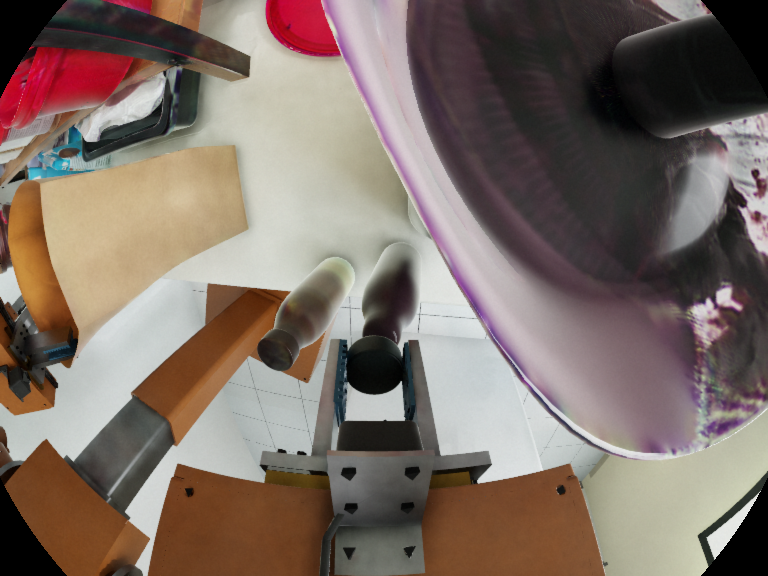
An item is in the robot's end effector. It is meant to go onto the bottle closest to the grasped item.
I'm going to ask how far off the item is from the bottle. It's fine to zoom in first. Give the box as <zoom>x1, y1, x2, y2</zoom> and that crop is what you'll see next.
<zoom>300, 280, 410, 390</zoom>
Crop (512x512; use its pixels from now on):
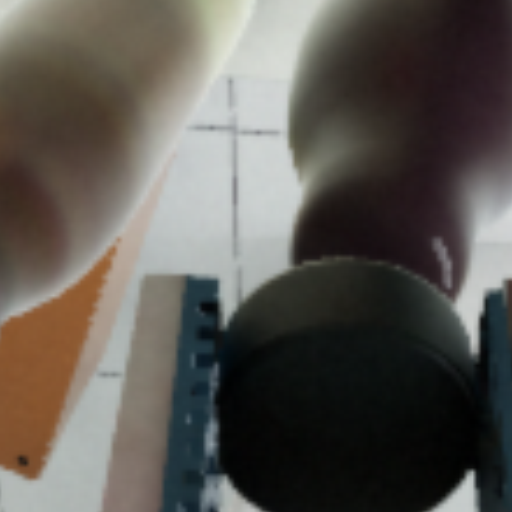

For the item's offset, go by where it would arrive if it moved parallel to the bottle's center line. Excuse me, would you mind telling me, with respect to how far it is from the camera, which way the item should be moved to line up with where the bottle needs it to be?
Farther from the camera

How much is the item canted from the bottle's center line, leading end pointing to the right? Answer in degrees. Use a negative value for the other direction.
-9.5
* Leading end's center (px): (345, 363)
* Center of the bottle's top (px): (372, 284)
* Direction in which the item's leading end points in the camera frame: [-0.04, -0.38, 0.92]
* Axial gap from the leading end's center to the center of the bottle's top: 2.79 cm
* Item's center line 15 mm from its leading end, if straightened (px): (324, 440)
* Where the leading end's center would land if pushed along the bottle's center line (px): (377, 246)
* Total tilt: 9.9°
